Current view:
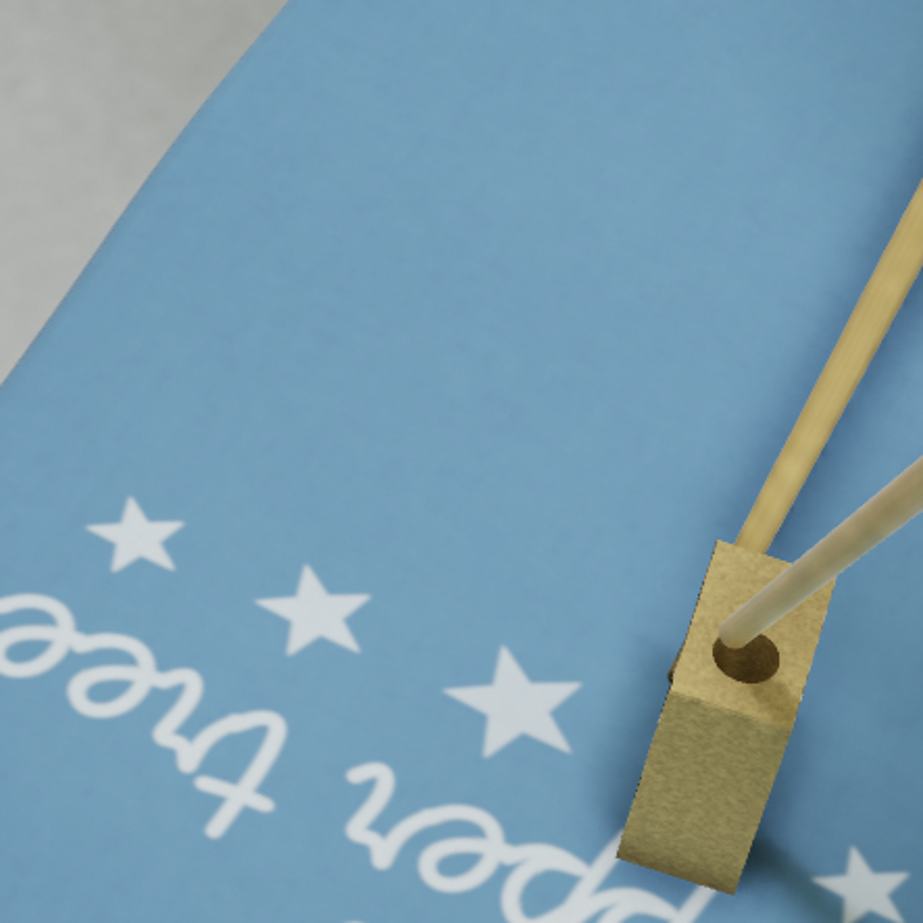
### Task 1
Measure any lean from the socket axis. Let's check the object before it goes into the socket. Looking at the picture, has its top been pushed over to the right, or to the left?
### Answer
Right
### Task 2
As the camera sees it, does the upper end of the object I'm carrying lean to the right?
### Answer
Yes
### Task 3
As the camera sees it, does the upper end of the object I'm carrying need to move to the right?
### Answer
No
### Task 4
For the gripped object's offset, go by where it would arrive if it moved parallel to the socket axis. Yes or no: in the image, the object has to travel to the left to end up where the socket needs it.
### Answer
No
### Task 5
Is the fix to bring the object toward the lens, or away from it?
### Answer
Away from the lens, 1.0 mm.
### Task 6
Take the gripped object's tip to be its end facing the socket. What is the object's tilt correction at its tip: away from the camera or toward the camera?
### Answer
The tip needs 19° toward the camera.
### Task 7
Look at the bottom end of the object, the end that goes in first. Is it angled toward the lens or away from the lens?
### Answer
away
